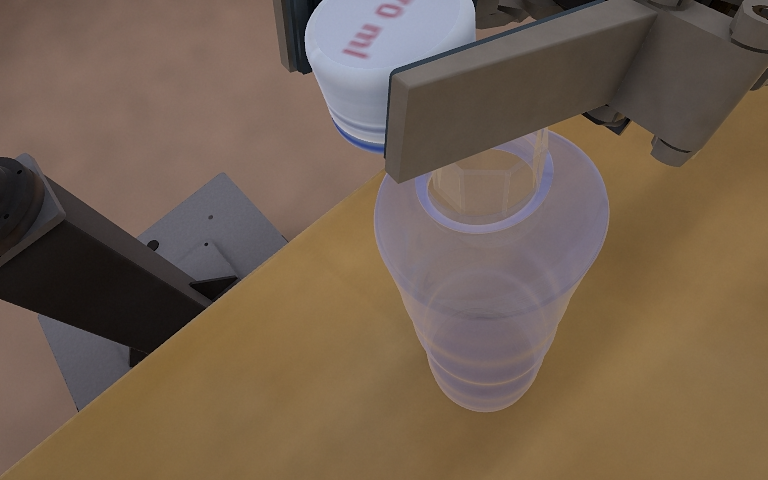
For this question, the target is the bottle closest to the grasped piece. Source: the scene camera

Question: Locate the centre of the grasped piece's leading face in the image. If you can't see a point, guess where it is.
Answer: (402, 96)

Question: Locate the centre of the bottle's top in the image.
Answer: (487, 128)

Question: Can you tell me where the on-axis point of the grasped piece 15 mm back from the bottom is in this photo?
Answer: (390, 41)

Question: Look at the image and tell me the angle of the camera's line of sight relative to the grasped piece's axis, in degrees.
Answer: 46°

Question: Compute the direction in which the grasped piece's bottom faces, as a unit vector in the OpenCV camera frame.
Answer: [0.19, 0.45, 0.87]

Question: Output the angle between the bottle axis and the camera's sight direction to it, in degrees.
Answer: 41°

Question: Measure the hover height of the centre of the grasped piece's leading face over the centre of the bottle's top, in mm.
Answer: 6.9 mm

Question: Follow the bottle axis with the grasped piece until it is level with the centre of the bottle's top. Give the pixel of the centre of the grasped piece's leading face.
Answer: (406, 117)

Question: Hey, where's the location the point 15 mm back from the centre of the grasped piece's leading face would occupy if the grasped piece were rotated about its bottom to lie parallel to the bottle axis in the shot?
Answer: (391, 40)

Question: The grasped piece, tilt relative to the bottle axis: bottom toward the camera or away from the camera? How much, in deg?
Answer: away, 1°

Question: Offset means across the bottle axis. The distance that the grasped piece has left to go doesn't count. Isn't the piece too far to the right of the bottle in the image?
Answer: No

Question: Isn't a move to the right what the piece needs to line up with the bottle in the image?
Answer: Yes

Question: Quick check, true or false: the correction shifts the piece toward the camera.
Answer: True

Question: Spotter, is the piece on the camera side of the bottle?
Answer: No
